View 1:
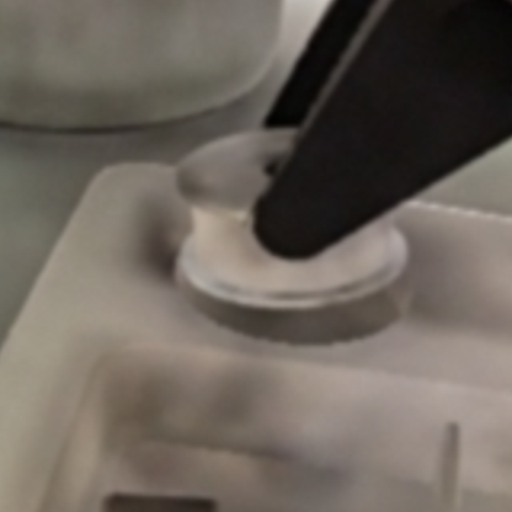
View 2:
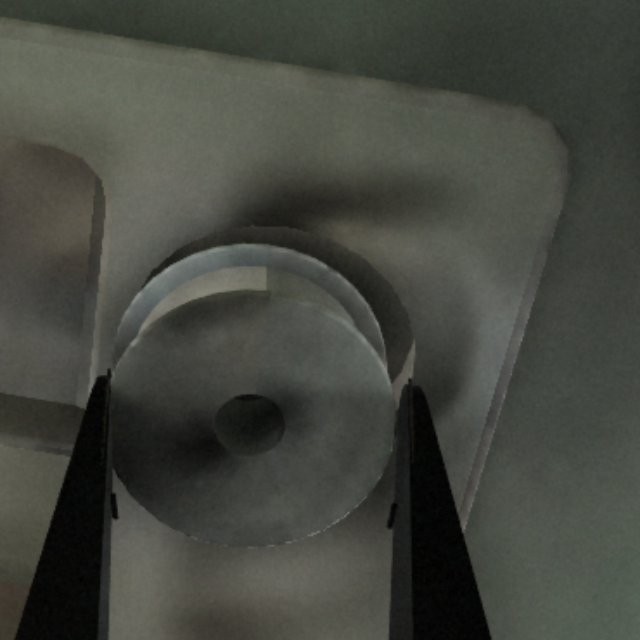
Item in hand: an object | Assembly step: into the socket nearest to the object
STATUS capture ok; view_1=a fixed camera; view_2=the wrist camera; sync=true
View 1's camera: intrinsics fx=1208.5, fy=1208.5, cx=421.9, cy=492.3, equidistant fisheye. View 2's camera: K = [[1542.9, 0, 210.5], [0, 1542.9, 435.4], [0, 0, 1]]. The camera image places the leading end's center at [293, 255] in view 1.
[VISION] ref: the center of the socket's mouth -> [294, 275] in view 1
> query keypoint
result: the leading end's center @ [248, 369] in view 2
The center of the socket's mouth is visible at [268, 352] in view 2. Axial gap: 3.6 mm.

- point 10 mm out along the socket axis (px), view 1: [303, 200]
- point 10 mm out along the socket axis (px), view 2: [259, 415]
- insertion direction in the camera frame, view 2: [0.11, -0.60, 0.79]
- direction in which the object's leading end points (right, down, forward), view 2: [0.01, -0.50, 0.86]
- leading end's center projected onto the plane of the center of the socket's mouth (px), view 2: [251, 347]
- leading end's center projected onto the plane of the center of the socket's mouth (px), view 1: [290, 282]
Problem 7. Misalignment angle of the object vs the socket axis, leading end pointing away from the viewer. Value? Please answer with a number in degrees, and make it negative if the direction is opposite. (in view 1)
-5
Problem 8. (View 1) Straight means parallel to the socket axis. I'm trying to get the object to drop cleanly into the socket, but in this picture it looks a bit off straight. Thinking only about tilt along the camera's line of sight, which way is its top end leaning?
Away from the camera
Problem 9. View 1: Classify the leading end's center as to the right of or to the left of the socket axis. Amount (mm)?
left, 0.3 mm
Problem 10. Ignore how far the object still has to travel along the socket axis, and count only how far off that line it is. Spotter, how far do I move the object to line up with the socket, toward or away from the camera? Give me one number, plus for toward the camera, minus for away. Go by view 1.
-1.6 mm
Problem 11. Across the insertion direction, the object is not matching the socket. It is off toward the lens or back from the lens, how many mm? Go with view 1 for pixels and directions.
Toward the lens, 1.6 mm.
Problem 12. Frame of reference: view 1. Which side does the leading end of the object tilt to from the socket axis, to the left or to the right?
right
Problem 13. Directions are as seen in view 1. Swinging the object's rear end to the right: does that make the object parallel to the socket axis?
yes
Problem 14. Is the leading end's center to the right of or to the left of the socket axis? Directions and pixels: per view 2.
left
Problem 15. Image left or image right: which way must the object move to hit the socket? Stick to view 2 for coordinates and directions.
Image right
